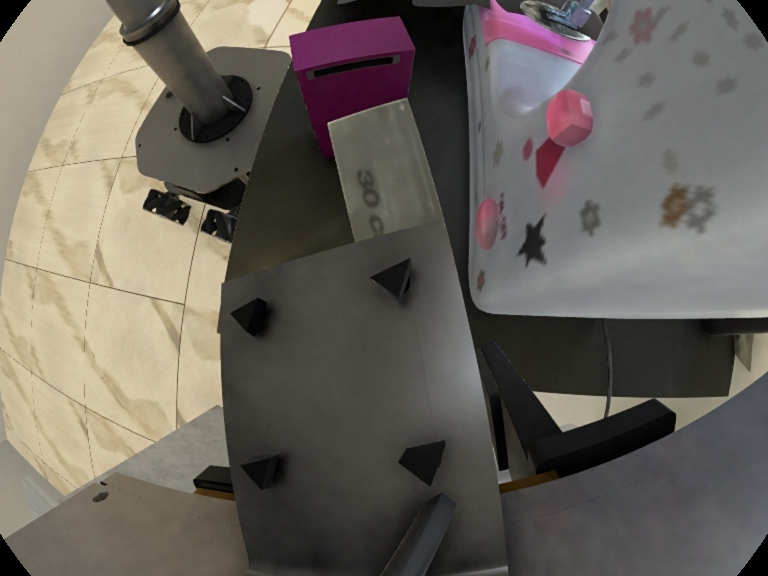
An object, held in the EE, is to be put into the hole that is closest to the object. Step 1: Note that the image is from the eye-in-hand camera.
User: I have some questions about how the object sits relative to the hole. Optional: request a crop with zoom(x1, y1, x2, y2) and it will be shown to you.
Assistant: zoom(220, 0, 490, 270)
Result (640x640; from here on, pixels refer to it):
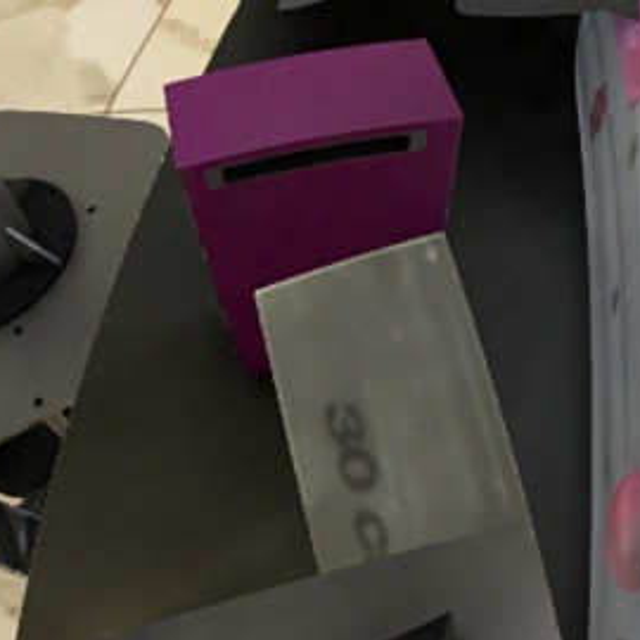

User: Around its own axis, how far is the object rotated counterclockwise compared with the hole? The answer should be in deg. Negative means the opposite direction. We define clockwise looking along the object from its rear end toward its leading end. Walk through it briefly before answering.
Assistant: Across its leading end, its midline runs from (254, 292) to (443, 232)
Matched to the hole, that would run from (249, 282) to (443, 244)
So it's rolled about 14° counterclockwise
Answer: 14

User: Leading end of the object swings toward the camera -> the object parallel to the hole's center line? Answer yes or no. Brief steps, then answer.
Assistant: Leading end at (347, 261)
30 mm back along its center line: (387, 406)
If it were straight, that would be at (387, 399)
The difference has a component of 6.7 px away from the camera
At about 2.39 px/mm, that's 6.7 / 2.39 = 2.8 mm
Its rear end leans asin(2.8 / 30) = 5° that way, so its leading end points toward the camera
Answer: No

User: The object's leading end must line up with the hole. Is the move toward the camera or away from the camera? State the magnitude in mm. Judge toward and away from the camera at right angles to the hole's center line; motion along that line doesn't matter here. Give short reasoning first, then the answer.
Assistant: Leading end at (347, 261), hole at (316, 156)
Gap along the axis ≈ 32.4 mm
Pushed straight in, it lands at (312, 144)
Its miss has a component of 12.3 px toward the camera
Scale that way ≈ 3.18 px/mm
Offset = 12.3 / 3.18 = 3.9 mm
Answer: Away, 3.9 mm
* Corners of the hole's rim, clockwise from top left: (219, 168), (411, 133), (409, 150), (223, 184)
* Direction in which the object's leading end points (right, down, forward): [-0.24, -0.97, -0.04]
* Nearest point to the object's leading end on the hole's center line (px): (351, 272)
